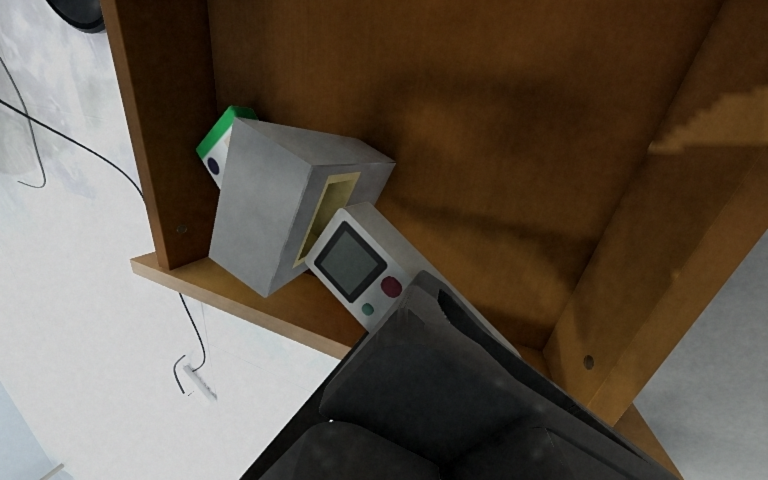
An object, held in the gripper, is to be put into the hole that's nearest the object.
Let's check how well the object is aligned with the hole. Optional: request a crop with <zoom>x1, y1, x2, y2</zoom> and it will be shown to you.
<zoom>220, 130, 440, 350</zoom>
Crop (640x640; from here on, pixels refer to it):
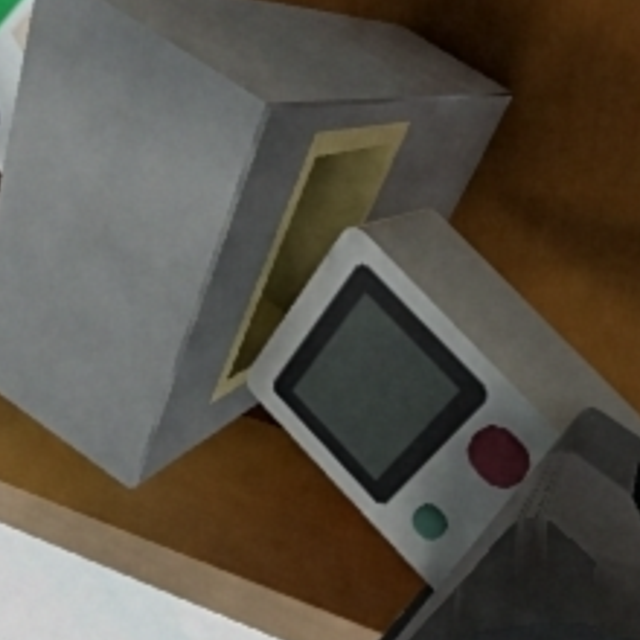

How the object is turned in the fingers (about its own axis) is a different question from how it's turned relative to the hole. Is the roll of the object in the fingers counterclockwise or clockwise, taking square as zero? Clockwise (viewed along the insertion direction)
counterclockwise

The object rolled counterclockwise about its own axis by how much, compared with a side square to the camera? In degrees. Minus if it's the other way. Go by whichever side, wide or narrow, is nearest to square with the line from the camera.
36

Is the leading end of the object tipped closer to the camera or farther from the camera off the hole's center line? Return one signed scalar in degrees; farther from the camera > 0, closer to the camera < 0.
0

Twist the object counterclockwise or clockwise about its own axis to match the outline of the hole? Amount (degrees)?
clockwise, 2°

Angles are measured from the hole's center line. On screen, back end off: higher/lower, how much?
Lower, 12°

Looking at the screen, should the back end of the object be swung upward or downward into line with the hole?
upward
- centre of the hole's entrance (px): x=313, y=258
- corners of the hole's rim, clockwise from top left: x=315, y=156, x=395, y=142, x=311, y=330, x=226, y=380
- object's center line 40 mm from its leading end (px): x=489, y=452
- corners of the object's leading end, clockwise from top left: x=350, y=221, x=425, y=202, x=322, y=341, x=242, y=379
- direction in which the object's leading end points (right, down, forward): [-0.70, -0.71, 0.12]
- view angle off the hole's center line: 70°
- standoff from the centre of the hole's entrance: 6.0 mm
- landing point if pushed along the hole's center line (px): x=307, y=273
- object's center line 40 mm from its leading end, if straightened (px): x=520, y=414
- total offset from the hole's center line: 3.3 mm
